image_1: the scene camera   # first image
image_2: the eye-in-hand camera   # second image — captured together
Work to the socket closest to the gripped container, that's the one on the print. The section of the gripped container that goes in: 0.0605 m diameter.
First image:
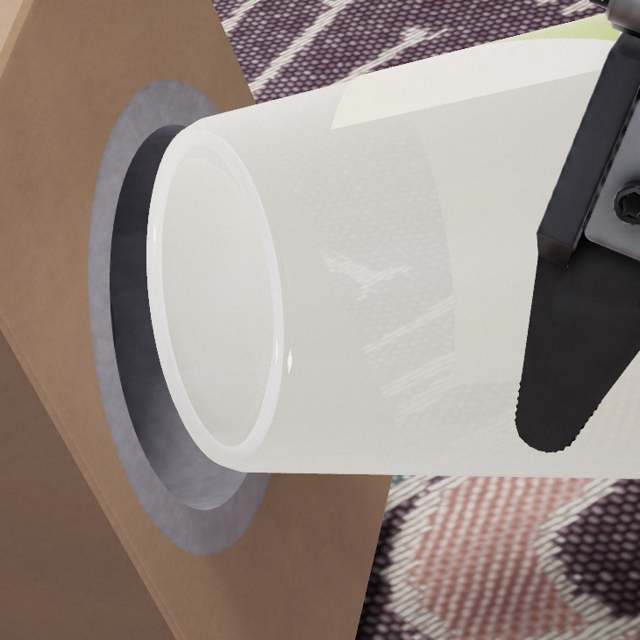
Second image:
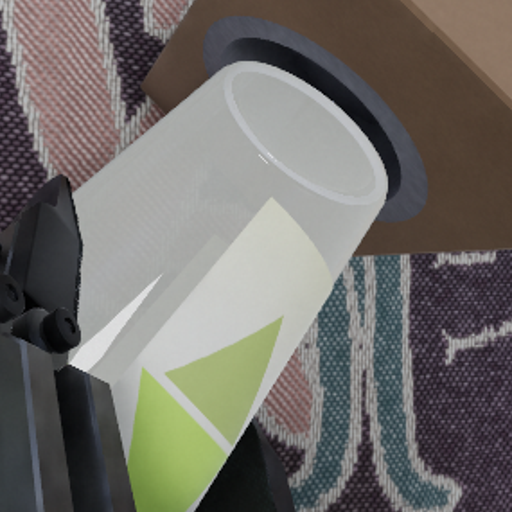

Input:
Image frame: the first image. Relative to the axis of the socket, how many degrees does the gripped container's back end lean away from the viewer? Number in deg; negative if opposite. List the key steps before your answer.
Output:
If it were straight, the gripped container would be seen about 67° from end-on
It's seen about 69° from end-on
Its back end leans 69 - 67 = 2° away from the viewer, so its leading end points toward the viewer
So: +2

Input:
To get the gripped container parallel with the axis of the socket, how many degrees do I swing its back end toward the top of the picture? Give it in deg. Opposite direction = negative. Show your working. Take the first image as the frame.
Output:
Leading end at (207, 302)
50 mm back along its center line: (518, 260)
If it were straight, that would be at (516, 273)
The difference has a component of 12.0 px toward the top of the picture
At about 6.74 px/mm, that's 12.0 / 6.74 = 1.8 mm
Its back end leans asin(1.8 / 50) = 2° that way, so its leading end points toward the bottom of the picture
So: -2

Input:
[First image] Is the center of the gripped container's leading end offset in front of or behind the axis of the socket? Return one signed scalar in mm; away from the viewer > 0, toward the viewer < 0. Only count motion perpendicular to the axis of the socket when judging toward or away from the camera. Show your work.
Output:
The first image: leading end at (207, 302), socket at (194, 316)
The second image: leading end at (299, 128), socket at (302, 123)
Let g be the gap along the axis, d the offset away from the first image's camera, and s the offset downward in the first image
s ≈ -2.1 mm
In the first image it looks 2.2 mm out along the axis: 0.92 g + 0.4 d = 2.2
In the second image it looks 0.3 mm across the axis (right is positive): 0.62 d - 0.79 s = 0.3
Solving: g = 3.3 mm, d = -2.2 mm
So: -2.2
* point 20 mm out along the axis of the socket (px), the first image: (312, 305)
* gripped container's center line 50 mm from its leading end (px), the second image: (182, 268)
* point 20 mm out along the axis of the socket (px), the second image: (256, 172)
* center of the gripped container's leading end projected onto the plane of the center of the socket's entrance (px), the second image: (306, 120)
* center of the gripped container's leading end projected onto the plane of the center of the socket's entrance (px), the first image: (187, 304)

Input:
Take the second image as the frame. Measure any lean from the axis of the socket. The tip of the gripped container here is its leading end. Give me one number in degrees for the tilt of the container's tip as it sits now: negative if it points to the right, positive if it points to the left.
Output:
+3°
